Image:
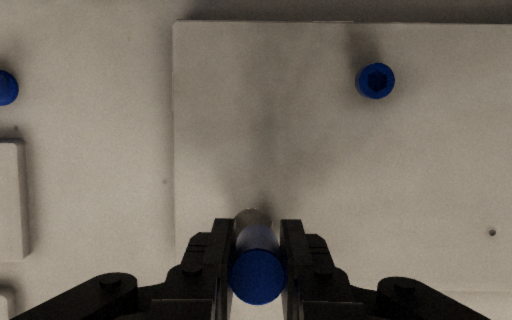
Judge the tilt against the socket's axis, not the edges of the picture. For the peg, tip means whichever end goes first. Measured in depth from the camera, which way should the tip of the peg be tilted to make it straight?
Toward the camera
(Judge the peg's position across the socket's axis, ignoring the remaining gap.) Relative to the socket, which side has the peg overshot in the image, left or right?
Right
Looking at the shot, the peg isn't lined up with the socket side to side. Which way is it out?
Right
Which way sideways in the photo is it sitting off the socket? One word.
right
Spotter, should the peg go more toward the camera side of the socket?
Yes
